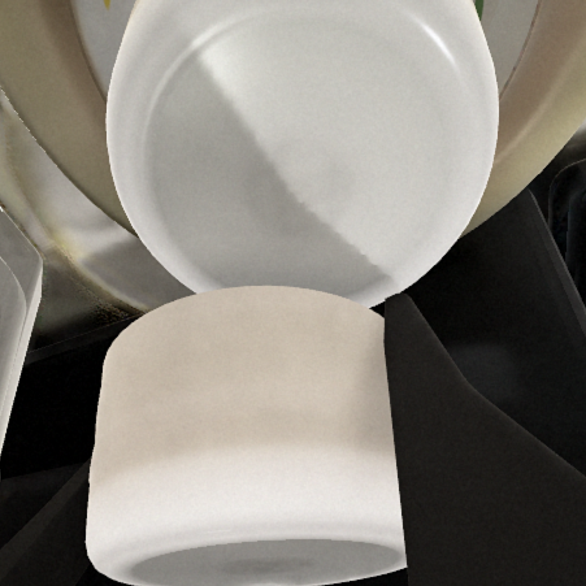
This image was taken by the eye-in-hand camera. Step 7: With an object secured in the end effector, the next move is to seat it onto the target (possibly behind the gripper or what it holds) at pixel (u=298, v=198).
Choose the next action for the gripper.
Tilt the object's back end 5° to the left and 6° toward the viewer, pivoting on its leading end. Move the object 5.2 mm to the right and 31.6 mm toward the viewer. Then push it straight on.
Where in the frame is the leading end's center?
(258, 388)
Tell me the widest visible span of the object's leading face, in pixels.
305 px
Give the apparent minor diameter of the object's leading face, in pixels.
161 px
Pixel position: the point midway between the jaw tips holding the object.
(270, 376)
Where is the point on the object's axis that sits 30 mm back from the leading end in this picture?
(266, 558)
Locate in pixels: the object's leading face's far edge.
(258, 447)
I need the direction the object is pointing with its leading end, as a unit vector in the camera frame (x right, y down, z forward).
[-0.06, -0.89, 0.46]
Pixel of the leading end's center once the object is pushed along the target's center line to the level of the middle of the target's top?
(260, 349)
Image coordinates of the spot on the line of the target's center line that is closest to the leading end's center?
(298, 242)
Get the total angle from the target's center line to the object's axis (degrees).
8°
